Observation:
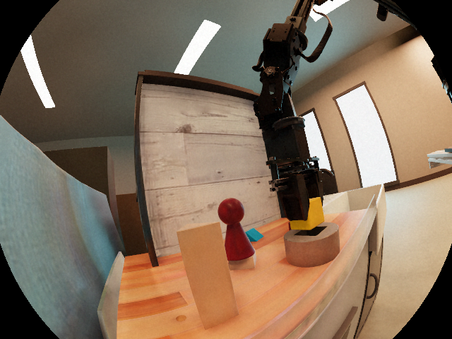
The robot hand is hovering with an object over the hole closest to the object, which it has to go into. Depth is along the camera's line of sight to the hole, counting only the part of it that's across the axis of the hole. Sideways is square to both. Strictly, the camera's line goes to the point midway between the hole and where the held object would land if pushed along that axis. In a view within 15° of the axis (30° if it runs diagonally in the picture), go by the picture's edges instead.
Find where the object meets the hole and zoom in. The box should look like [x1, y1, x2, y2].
[260, 190, 360, 290]
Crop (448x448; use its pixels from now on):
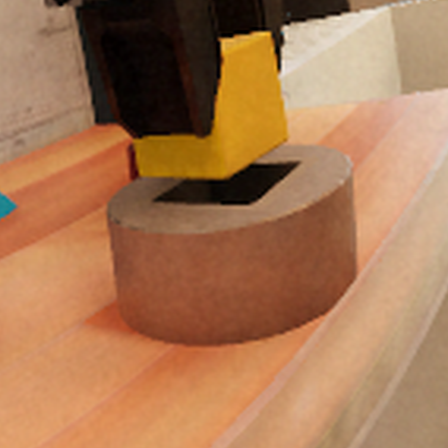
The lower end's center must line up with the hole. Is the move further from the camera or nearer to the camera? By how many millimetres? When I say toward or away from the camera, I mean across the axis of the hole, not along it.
Unclear from this view: probably between 6.0 mm nearer and 6.0 mm further. A closer look or another angle would help.
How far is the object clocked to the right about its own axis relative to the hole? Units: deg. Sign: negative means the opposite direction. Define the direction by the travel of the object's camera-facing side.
-7
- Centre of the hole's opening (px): (228, 182)
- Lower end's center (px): (215, 159)
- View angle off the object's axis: 75°
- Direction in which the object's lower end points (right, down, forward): [0.20, 0.96, -0.18]
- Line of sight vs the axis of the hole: 73°
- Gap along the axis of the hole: 6.3 mm
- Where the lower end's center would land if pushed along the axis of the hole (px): (218, 182)
